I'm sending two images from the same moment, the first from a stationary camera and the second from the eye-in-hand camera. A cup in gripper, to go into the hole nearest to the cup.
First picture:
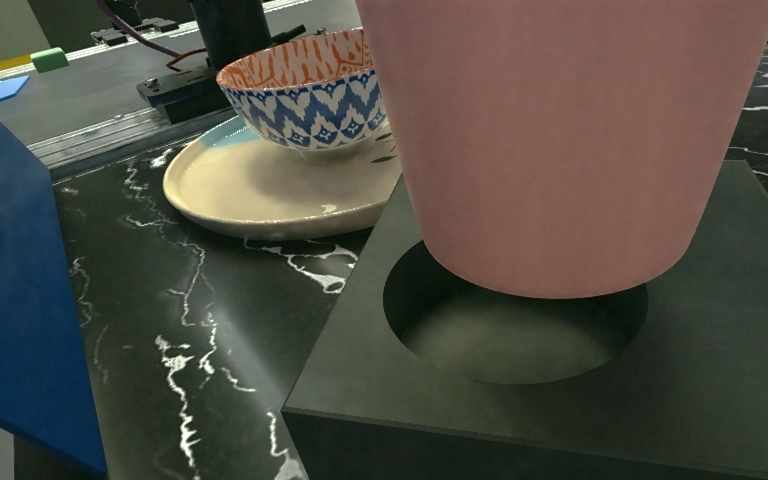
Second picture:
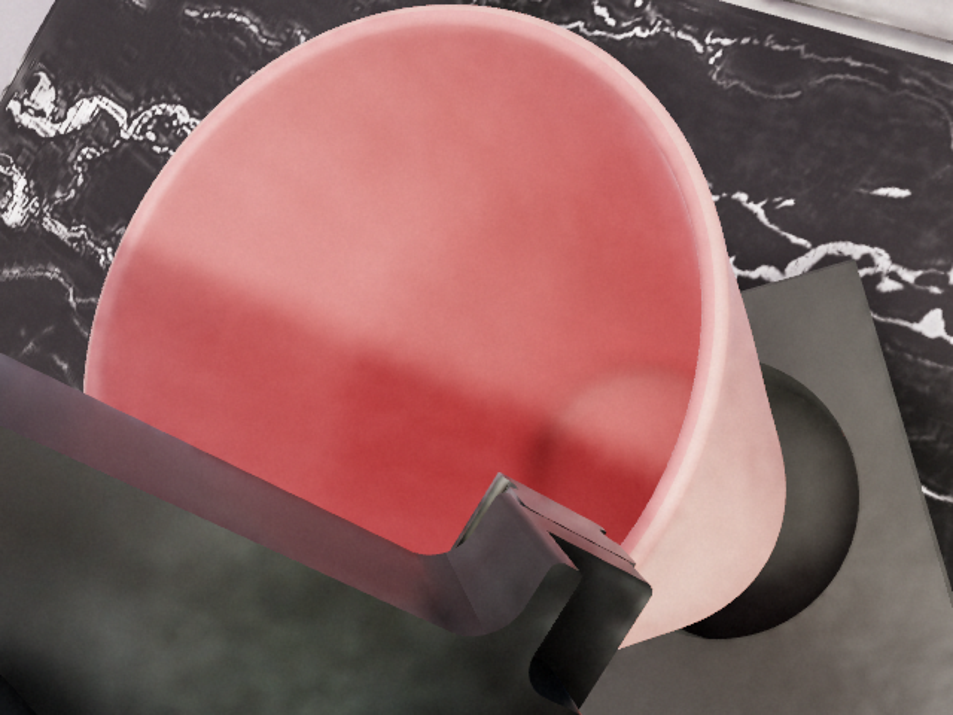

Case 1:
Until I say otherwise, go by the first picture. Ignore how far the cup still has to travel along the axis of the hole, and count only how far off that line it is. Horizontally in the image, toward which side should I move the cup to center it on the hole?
The left.

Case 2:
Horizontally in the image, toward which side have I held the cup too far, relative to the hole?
The right.

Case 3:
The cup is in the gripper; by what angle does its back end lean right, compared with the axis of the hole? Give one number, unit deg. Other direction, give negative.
-0.1

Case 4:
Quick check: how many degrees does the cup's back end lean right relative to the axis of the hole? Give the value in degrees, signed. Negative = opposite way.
-0.1

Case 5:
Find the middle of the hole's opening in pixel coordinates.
(507, 283)

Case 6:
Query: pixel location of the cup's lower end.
(546, 218)

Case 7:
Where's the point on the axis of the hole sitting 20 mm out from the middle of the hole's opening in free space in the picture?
(504, 219)

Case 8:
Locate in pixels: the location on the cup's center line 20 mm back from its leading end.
(547, 140)

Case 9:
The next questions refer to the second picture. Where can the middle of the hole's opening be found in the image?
(709, 492)

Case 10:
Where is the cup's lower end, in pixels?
(648, 490)

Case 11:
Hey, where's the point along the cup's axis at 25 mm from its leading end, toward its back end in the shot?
(616, 472)

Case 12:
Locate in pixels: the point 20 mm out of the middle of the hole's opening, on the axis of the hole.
(690, 479)

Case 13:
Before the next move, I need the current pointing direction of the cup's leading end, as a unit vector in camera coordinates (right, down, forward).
[0.40, 0.26, 0.88]

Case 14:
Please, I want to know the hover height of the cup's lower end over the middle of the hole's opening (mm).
20.3

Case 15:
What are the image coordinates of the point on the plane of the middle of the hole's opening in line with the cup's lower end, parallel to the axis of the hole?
(670, 503)

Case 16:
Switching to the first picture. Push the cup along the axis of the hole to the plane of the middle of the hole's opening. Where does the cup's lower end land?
(545, 284)
